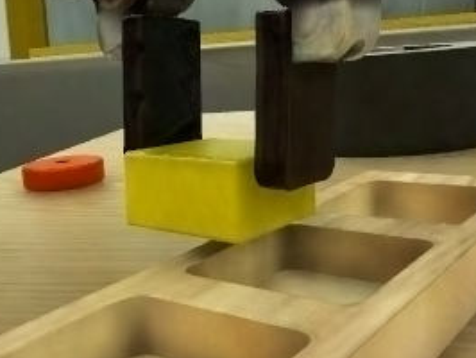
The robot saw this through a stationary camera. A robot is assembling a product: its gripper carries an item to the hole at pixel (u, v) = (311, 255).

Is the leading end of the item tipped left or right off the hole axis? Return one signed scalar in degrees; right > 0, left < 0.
-3
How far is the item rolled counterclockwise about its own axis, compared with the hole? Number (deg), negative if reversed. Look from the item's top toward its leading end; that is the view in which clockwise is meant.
0
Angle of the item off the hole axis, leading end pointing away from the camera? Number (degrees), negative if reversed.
-2
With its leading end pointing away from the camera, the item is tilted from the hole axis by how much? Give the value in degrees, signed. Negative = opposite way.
-2
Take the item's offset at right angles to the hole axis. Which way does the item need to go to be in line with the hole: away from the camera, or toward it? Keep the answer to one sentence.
It needs to go toward the camera.
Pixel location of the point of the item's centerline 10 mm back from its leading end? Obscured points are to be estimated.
(221, 176)
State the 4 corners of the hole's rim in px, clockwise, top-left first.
(176, 271), (282, 221), (440, 240), (355, 306)
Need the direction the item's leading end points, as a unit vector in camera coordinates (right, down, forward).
[0.03, 1.00, 0.01]
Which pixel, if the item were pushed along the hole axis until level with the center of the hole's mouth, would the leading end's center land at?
(224, 241)
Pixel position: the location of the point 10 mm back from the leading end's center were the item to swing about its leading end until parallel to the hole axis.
(218, 177)
